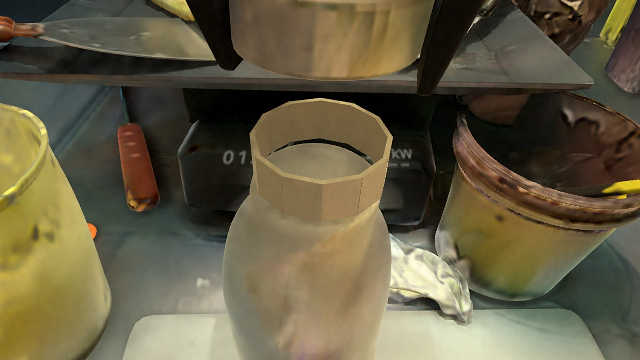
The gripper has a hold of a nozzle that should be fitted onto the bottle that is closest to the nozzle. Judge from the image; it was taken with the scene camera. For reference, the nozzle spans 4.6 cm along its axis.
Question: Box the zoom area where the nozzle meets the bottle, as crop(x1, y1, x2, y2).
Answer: crop(120, 0, 450, 330)
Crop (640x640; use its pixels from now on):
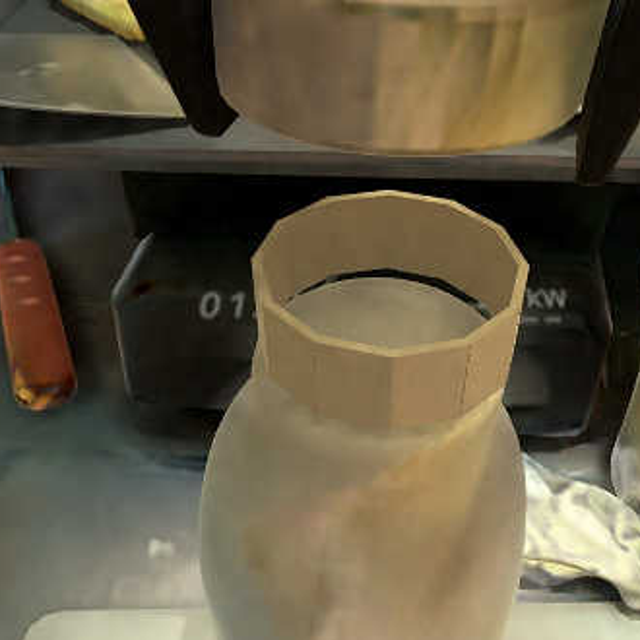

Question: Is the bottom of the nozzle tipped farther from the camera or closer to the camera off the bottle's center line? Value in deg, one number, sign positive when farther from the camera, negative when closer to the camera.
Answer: -1

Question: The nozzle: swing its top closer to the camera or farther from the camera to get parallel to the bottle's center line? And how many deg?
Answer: closer, 1 degree

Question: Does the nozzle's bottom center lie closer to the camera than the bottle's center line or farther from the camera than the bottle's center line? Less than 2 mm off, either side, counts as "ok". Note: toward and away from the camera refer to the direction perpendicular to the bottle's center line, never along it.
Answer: farther

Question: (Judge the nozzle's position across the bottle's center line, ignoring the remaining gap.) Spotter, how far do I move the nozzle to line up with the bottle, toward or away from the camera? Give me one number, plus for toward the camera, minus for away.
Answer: +2.7 mm

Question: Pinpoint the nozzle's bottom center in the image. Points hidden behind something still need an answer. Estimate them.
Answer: (401, 86)

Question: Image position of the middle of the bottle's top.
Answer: (391, 262)

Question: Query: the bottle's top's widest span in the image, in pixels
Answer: 275 px

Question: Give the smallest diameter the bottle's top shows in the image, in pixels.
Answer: 163 px

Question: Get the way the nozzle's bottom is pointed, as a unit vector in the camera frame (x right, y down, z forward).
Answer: [-0.02, 0.75, 0.66]

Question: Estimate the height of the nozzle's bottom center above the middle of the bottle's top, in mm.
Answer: 24.7 mm

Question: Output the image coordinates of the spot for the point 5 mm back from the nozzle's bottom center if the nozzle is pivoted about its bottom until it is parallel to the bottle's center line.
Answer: (403, 46)

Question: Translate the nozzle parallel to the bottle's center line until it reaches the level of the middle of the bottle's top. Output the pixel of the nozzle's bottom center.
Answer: (393, 251)

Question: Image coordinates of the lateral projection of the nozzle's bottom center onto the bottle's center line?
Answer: (398, 96)
